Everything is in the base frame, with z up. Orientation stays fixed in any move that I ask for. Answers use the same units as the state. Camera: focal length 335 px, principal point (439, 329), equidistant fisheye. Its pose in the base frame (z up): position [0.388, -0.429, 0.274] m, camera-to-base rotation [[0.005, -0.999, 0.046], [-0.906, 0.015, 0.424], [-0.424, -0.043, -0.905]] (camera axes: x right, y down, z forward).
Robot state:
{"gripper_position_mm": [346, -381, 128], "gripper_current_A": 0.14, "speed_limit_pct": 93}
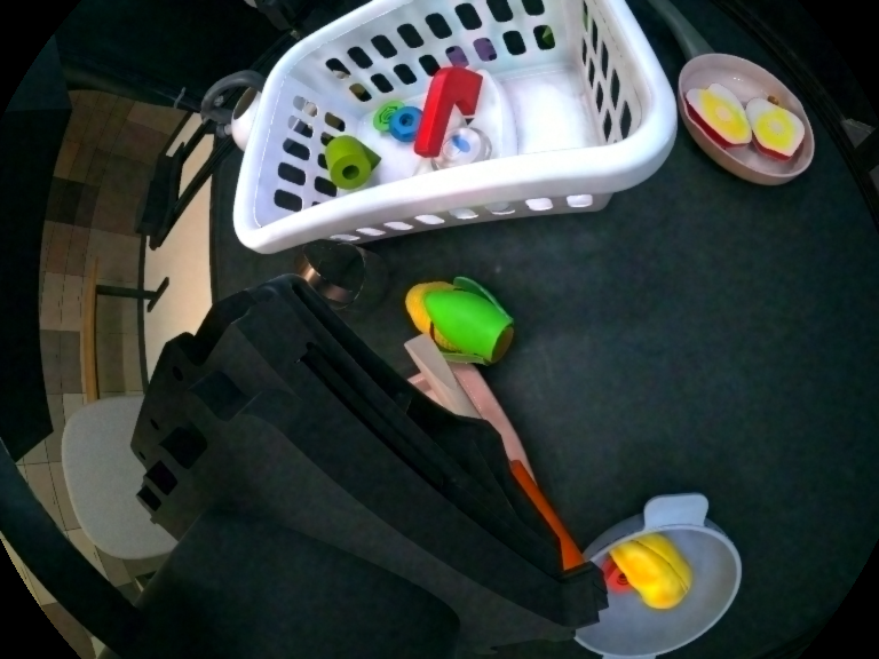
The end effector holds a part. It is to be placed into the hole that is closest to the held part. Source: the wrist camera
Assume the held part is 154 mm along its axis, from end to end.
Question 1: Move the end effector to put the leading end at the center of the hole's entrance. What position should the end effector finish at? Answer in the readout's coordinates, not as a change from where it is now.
[474, -300, 90]

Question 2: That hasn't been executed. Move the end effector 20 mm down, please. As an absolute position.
[346, -381, 108]
